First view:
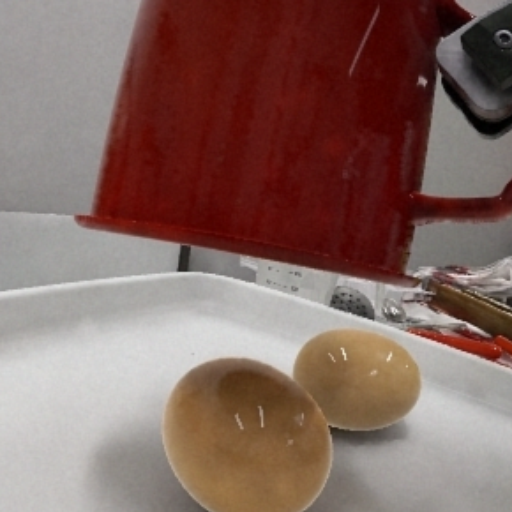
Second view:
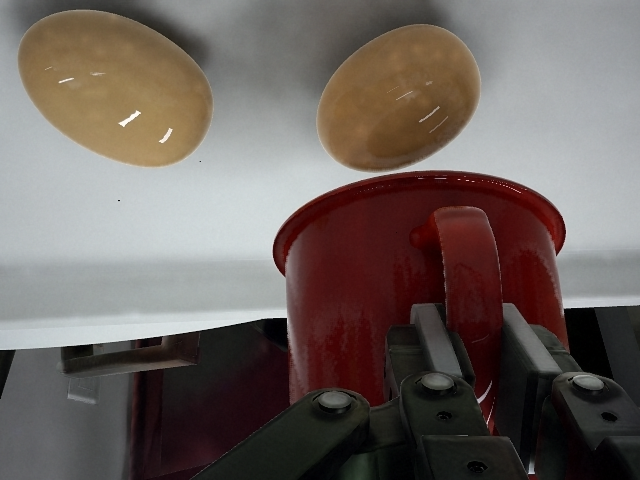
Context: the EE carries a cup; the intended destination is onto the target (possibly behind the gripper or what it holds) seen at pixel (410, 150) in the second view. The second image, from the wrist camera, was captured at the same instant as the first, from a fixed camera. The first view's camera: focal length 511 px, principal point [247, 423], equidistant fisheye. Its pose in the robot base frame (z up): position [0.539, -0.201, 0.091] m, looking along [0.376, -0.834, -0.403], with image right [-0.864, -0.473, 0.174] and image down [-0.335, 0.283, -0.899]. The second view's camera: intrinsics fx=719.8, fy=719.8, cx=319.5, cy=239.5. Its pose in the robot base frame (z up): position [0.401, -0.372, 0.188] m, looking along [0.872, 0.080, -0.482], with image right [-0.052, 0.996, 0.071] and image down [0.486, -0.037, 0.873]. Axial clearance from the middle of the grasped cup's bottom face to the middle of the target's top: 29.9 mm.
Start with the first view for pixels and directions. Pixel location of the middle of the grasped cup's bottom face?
[248, 252]

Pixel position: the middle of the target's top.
[259, 368]

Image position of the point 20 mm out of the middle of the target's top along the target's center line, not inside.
[273, 297]

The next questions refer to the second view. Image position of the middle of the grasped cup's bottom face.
[414, 243]

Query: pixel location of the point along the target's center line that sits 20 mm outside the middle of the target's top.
[418, 201]

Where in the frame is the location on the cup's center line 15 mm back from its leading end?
[418, 286]

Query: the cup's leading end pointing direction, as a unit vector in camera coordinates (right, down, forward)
[-0.02, -0.89, 0.46]

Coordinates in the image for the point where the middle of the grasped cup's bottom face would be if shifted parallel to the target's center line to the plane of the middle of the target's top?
[402, 167]

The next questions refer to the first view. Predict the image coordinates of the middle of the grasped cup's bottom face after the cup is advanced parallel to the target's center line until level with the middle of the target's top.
[230, 357]

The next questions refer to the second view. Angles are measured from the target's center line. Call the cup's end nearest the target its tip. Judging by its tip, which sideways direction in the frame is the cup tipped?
Right

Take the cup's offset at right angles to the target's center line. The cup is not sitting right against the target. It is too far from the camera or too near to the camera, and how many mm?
Too far from the camera, by 9.3 mm.

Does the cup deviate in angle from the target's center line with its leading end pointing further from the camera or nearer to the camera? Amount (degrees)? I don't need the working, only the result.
nearer, 1°

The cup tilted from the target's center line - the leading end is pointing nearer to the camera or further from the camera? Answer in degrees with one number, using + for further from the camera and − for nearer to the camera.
-1

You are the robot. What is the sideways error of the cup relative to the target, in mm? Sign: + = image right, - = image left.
-3.4 mm
